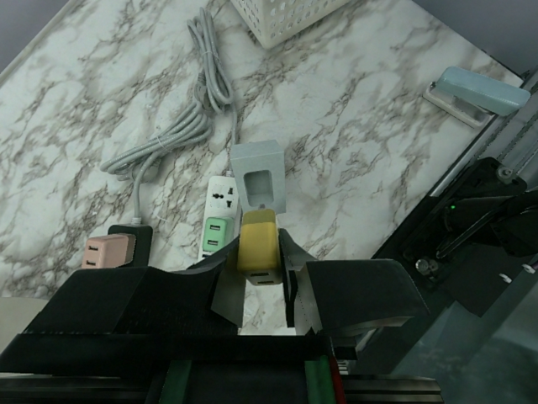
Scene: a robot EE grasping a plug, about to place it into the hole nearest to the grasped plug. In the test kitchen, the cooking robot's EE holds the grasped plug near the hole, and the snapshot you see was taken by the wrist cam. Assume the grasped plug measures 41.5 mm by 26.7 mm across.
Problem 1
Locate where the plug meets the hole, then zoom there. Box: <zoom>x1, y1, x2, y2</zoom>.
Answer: <zoom>170, 120, 350, 300</zoom>
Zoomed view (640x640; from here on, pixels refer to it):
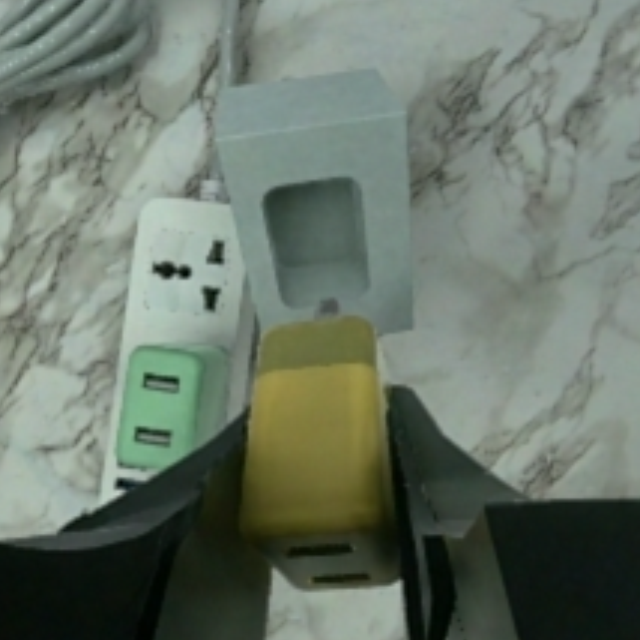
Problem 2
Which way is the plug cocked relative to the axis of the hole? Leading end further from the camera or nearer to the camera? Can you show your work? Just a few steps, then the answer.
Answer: If it were straight, the plug would be seen about 38° from end-on
It's seen about 51° from end-on
Its back end leans 51 - 38 = 13° further from the camera, so its leading end points nearer to the camera
So: Nearer
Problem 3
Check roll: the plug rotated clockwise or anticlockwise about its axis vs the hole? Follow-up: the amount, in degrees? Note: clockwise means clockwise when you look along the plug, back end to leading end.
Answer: Anticlockwise, 7 deg
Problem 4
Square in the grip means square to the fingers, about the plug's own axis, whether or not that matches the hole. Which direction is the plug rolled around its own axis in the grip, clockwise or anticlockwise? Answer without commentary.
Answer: Anticlockwise
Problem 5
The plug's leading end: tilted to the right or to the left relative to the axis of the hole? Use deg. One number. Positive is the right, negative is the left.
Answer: 10
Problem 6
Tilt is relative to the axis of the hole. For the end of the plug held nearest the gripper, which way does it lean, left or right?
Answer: left
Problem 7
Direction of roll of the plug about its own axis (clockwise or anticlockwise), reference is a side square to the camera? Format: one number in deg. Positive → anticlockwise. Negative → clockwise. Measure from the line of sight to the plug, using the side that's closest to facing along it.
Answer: 13
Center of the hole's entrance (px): (319, 247)
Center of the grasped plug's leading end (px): (333, 315)
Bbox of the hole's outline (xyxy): [257, 173, 371, 311]
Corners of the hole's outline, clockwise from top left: (257, 188), (360, 173), (371, 296), (282, 311)
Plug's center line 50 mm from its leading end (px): (330, 503)
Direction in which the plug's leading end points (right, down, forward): [-0.01, -0.75, 0.66]
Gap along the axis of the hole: 35.7 mm
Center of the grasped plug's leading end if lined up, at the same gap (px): (333, 315)
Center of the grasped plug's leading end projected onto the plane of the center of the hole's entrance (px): (319, 246)
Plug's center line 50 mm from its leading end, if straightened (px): (366, 470)
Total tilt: 16 deg
